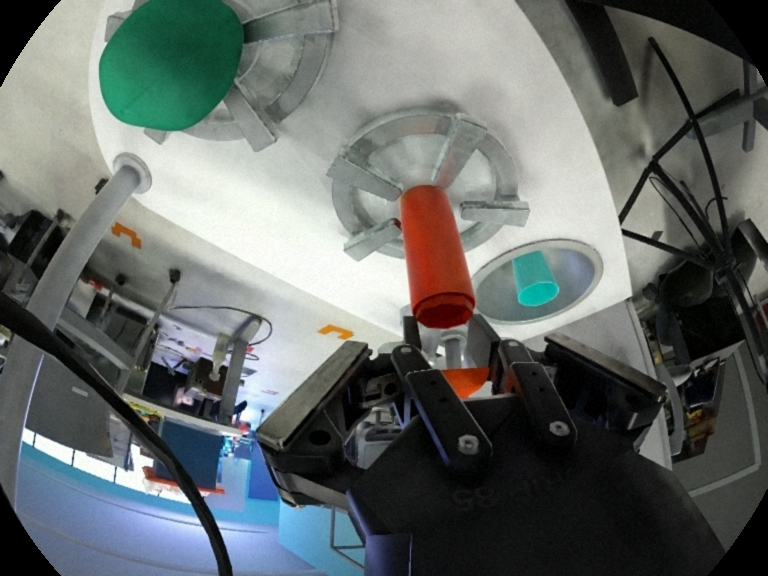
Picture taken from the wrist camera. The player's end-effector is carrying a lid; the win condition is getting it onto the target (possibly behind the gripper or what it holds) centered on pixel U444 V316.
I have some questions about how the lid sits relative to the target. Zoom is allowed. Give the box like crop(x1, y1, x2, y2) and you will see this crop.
crop(390, 260, 550, 420)
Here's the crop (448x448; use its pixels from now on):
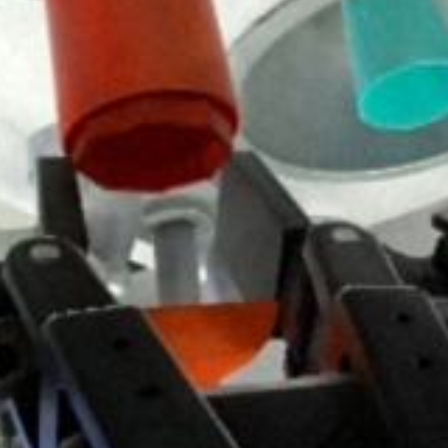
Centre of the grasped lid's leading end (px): [174, 307]
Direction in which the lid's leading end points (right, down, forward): [0.01, -0.95, 0.32]
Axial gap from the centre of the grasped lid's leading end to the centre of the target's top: 28.4 mm
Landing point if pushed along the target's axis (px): [163, 160]

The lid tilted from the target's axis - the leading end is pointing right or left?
Right

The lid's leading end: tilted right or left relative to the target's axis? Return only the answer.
Right

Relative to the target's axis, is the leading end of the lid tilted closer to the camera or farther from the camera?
Closer

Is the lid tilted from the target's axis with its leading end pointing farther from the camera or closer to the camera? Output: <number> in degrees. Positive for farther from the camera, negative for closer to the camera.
-15
